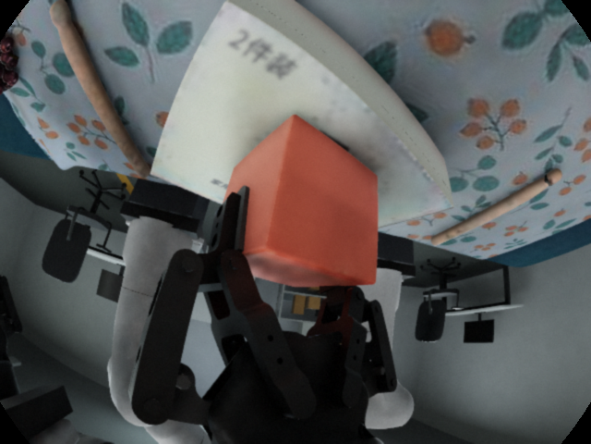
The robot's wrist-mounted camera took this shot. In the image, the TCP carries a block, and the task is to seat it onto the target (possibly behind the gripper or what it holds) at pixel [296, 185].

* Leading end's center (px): [302, 169]

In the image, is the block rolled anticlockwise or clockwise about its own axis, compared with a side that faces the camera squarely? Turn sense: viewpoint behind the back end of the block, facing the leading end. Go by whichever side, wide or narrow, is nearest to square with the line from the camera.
Clockwise

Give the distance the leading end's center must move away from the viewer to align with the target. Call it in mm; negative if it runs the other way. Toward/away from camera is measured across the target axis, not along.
23.3

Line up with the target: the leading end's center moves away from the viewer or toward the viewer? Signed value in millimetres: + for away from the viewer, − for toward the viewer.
23.3
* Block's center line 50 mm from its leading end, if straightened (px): [292, 243]
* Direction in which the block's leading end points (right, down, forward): [0.15, -0.91, 0.38]
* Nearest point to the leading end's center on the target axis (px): [296, 187]
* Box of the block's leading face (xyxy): [233, 111, 378, 203]

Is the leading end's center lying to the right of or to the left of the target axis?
Right

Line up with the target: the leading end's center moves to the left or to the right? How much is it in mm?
Left, 2.7 mm
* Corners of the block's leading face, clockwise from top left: [233, 166], [294, 111], [378, 175], [307, 203]
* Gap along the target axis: 1.0 mm
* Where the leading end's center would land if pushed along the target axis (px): [303, 167]
